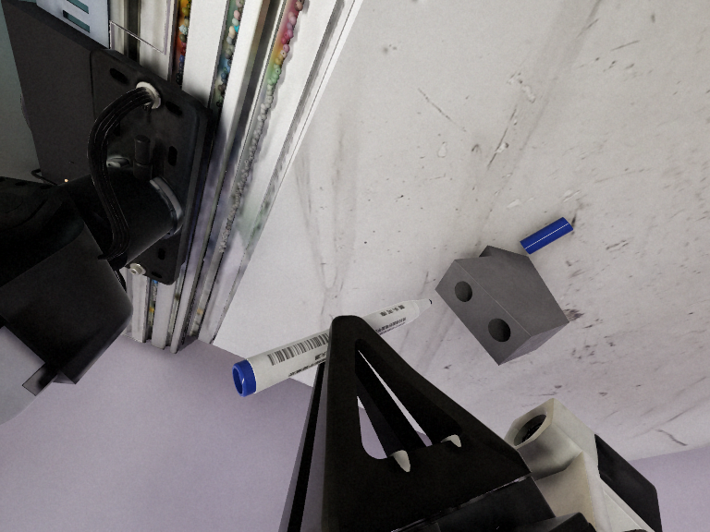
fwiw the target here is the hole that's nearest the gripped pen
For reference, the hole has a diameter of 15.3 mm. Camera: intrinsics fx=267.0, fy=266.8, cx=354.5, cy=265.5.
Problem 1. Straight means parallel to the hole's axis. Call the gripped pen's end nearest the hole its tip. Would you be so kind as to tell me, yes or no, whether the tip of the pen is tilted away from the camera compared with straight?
Yes

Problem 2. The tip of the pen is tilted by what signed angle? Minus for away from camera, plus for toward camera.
-11°

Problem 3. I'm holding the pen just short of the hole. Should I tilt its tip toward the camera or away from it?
Toward the camera.

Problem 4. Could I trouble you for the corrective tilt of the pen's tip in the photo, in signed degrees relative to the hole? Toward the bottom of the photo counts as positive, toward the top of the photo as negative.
+7°

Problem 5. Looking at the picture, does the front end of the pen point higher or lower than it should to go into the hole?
higher

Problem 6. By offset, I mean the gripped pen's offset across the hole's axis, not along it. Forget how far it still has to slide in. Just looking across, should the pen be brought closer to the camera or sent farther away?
closer

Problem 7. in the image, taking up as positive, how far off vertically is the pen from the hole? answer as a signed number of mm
-2.8 mm

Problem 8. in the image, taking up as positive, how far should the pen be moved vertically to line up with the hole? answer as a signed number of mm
+2.8 mm

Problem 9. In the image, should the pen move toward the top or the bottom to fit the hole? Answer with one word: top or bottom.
top
